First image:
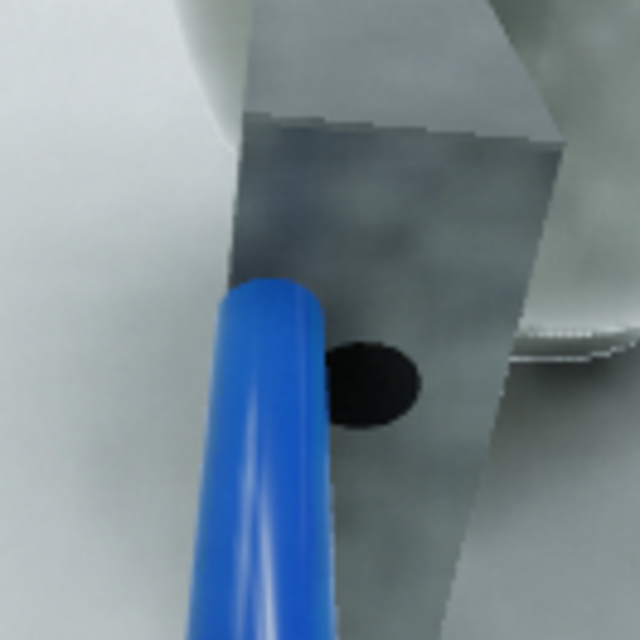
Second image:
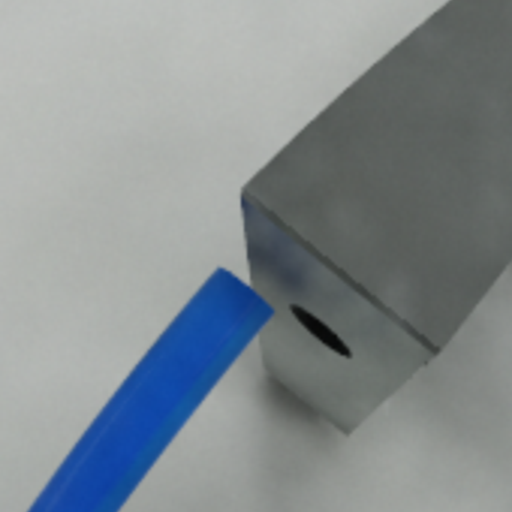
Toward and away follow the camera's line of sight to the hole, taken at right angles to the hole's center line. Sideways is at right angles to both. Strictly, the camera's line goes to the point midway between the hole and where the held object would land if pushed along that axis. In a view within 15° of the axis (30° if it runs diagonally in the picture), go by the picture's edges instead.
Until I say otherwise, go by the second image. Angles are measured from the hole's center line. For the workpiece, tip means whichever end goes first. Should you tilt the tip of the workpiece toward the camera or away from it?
away
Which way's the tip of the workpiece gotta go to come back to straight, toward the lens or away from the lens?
Away
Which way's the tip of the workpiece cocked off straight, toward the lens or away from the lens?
Toward
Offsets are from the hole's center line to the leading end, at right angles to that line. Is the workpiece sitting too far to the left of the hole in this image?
Yes
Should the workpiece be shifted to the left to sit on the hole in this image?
No
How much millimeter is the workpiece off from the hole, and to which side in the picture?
9.5 mm to the left
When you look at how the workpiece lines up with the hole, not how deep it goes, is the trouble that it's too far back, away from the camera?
No
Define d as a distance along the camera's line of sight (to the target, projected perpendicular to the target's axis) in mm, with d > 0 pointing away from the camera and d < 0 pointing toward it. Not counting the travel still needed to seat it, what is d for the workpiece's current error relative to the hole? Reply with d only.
-6.4
